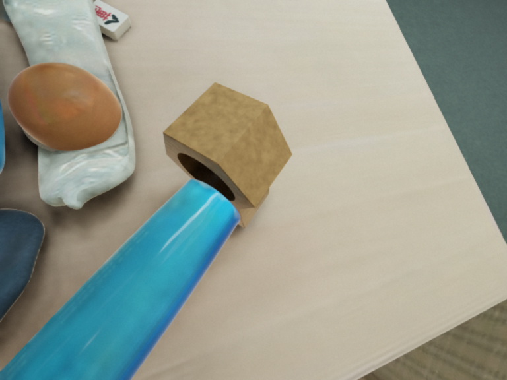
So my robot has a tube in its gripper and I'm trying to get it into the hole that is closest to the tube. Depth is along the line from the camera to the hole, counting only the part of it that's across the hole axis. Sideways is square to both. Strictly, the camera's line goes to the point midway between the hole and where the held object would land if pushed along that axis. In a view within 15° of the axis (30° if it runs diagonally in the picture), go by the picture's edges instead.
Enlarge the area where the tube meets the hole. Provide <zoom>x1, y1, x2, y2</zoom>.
<zoom>30, 70, 340, 380</zoom>
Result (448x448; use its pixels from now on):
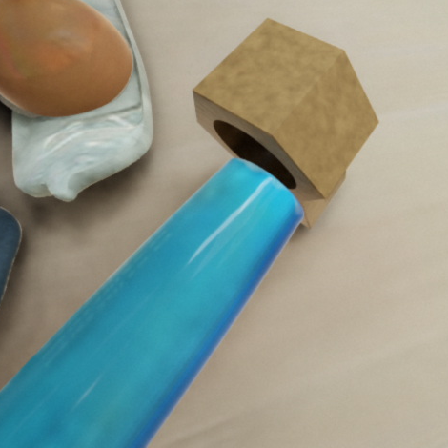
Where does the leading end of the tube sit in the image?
[266, 189]
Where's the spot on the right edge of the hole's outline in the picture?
[294, 188]
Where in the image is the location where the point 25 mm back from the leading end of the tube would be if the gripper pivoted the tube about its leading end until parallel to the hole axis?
[231, 234]
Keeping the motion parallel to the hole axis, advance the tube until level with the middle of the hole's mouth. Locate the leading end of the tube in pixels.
[279, 173]
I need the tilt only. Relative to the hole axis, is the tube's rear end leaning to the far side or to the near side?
near side
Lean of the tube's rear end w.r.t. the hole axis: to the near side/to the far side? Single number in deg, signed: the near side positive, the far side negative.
7
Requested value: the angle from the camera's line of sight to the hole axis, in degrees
77
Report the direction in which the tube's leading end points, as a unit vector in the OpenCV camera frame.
[0.54, -0.73, 0.43]
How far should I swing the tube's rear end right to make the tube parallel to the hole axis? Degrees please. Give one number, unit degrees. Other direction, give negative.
1
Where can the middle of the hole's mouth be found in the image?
[255, 157]
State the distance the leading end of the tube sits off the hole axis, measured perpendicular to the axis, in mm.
14.3
